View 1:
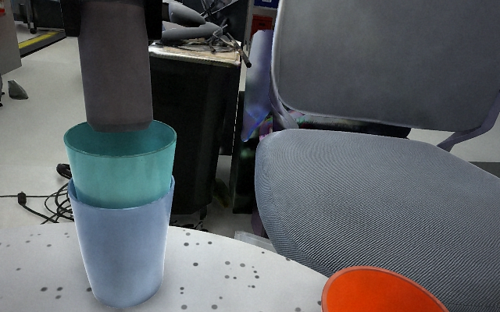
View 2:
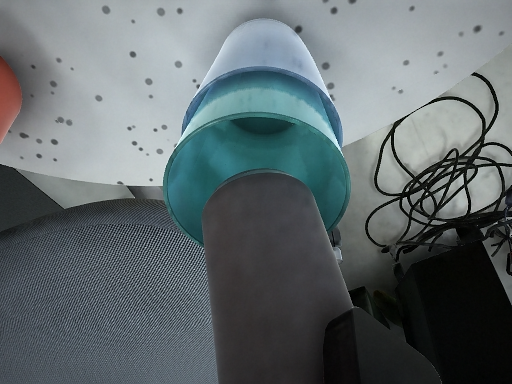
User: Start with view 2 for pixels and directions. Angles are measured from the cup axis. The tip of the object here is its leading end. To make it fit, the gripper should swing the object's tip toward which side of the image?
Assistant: Right
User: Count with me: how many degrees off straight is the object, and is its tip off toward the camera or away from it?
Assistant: 9 degrees, toward the camera.
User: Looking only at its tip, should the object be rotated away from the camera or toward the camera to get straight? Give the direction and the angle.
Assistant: Away from the camera, 9°
